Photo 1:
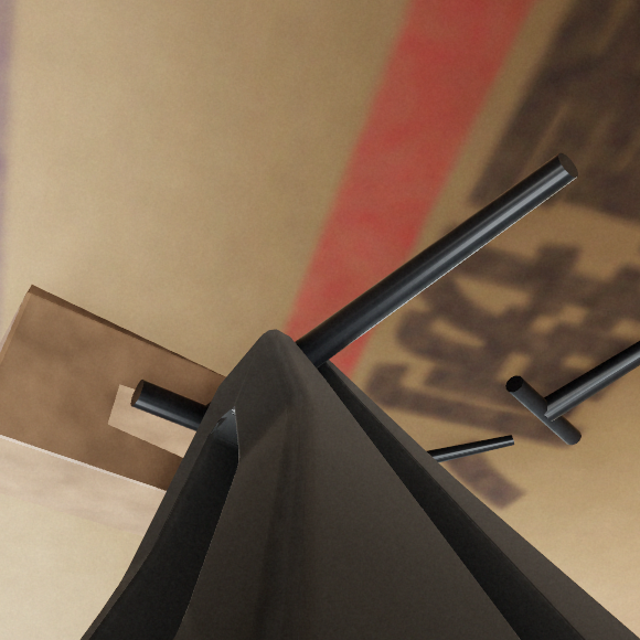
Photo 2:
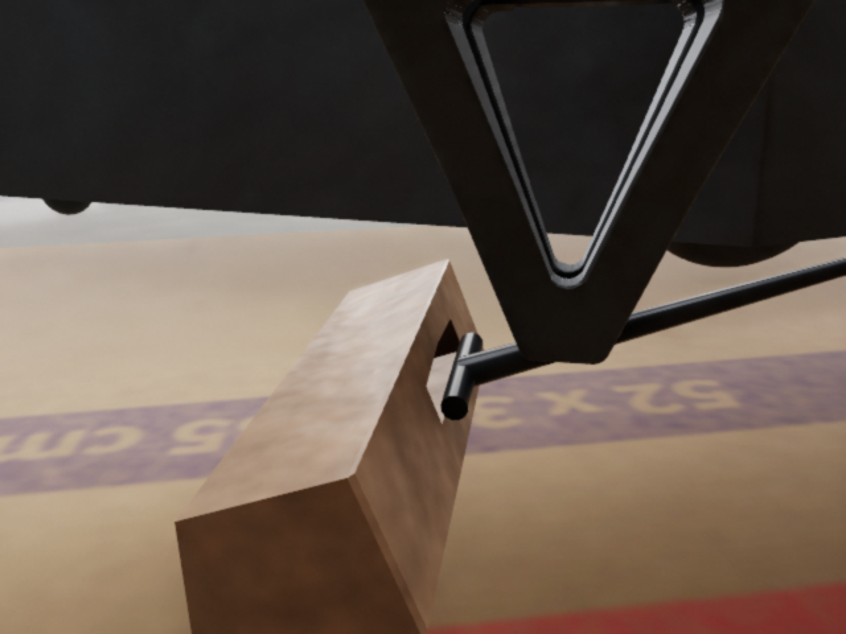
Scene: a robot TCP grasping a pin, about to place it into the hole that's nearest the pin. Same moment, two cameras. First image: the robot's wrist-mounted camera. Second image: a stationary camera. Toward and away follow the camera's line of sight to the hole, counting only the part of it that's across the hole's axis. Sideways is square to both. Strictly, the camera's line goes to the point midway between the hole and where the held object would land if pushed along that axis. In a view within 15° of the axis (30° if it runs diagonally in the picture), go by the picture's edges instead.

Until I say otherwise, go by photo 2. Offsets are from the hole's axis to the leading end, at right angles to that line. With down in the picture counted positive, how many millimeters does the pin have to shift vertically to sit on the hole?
-2.0 mm
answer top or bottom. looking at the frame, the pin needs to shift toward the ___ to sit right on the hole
top
